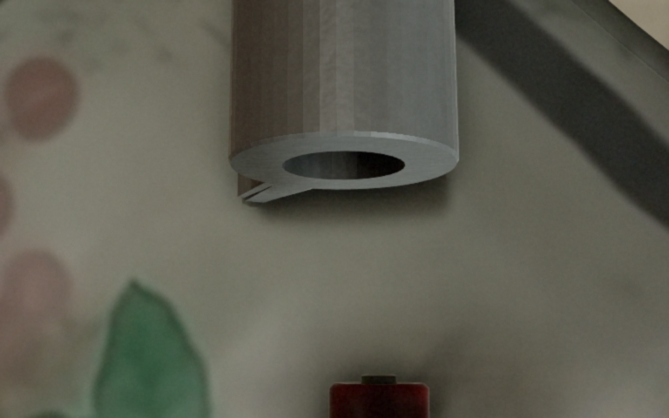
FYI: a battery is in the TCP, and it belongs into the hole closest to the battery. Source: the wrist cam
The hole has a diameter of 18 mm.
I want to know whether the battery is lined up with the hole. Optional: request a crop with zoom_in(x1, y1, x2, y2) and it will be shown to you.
zoom_in(150, 50, 510, 410)
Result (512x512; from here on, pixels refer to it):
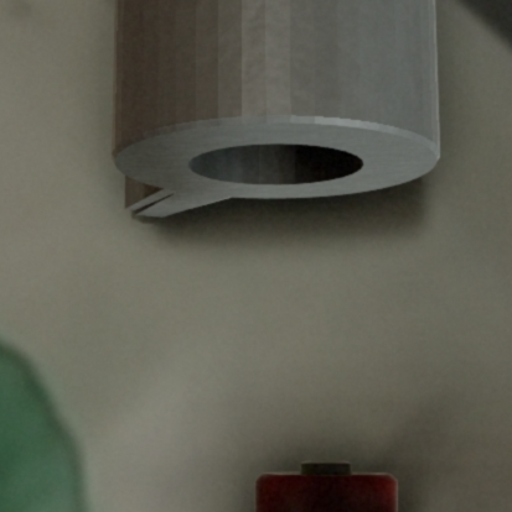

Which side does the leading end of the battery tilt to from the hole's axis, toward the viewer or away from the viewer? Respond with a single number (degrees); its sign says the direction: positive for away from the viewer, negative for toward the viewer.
0

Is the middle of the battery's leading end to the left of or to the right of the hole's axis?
right

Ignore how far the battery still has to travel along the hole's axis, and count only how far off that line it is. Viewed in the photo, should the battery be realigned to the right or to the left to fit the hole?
Left

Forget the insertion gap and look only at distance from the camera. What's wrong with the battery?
Too far from the camera.

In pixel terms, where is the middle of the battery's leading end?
[325, 461]

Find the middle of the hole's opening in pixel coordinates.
[275, 165]

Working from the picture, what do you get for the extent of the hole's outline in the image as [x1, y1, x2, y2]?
[188, 144, 363, 184]

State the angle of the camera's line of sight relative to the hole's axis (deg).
77

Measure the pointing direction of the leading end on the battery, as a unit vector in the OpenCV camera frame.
[0.00, -0.98, 0.18]

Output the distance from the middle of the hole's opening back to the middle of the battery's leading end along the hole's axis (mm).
30

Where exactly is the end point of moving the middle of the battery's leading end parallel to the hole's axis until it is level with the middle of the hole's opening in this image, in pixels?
[321, 168]
